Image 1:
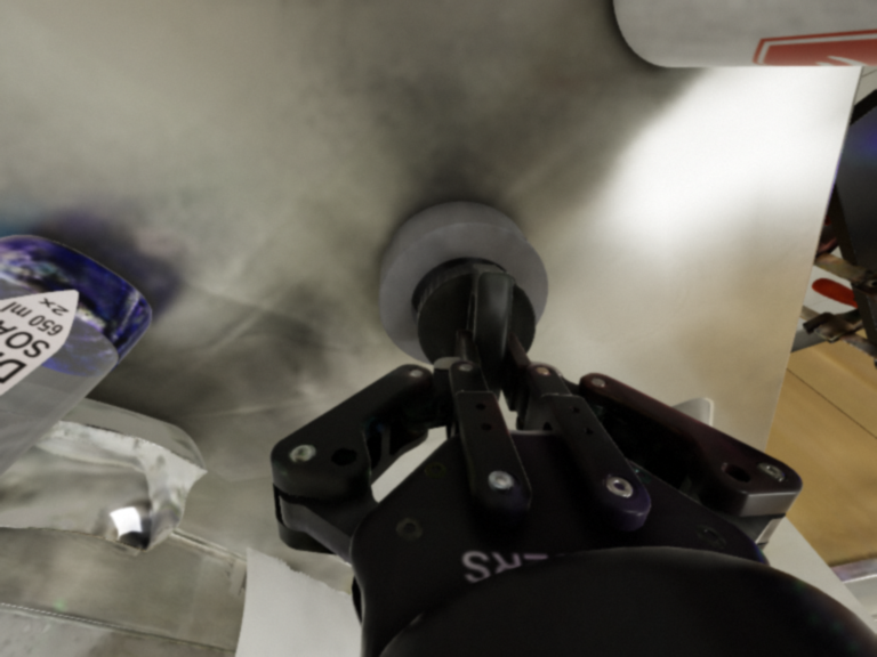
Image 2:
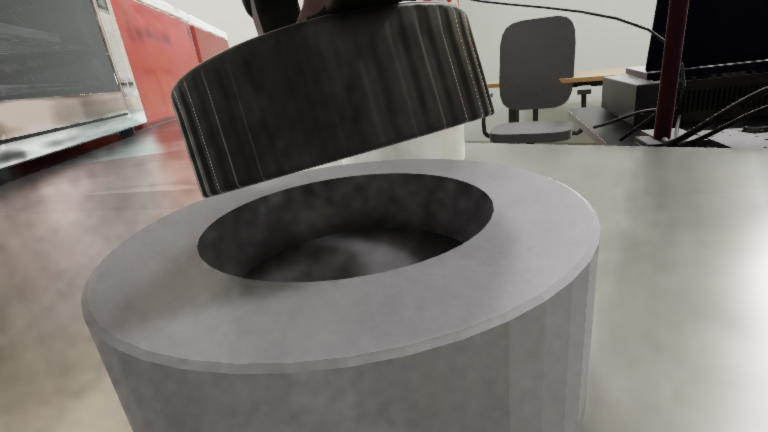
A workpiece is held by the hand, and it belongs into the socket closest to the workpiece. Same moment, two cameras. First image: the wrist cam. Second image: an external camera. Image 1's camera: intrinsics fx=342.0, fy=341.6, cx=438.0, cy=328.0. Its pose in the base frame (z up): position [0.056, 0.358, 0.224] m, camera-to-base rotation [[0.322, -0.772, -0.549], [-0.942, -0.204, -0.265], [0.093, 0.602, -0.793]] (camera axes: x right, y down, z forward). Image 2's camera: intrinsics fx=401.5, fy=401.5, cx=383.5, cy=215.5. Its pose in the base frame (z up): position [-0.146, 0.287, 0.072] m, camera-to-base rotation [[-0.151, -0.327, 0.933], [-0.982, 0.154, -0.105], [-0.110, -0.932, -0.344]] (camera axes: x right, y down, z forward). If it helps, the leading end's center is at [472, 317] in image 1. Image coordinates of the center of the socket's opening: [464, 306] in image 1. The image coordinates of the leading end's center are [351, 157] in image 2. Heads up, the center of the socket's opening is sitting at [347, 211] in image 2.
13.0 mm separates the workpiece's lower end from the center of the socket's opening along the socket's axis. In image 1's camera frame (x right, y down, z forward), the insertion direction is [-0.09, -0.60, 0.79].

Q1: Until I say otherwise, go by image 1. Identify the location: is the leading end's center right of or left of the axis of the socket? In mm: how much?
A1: right, 3 mm

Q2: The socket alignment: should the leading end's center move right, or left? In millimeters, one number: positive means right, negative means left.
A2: -3

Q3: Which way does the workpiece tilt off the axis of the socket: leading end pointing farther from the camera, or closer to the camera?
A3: farther

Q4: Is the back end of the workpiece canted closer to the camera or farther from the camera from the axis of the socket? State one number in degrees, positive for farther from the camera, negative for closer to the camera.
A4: -14.1

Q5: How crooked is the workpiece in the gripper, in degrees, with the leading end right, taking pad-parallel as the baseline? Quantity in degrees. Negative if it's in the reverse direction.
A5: 0.0
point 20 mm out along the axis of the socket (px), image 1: [469, 324]
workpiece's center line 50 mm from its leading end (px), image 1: [484, 354]
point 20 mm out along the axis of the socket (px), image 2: [335, 130]
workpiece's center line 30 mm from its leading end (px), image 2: [313, 30]
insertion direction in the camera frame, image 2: [0.11, 0.93, 0.34]
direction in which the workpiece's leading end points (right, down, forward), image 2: [0.27, 0.95, 0.16]
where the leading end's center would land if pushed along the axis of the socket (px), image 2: [358, 207]
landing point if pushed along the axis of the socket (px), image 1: [469, 305]
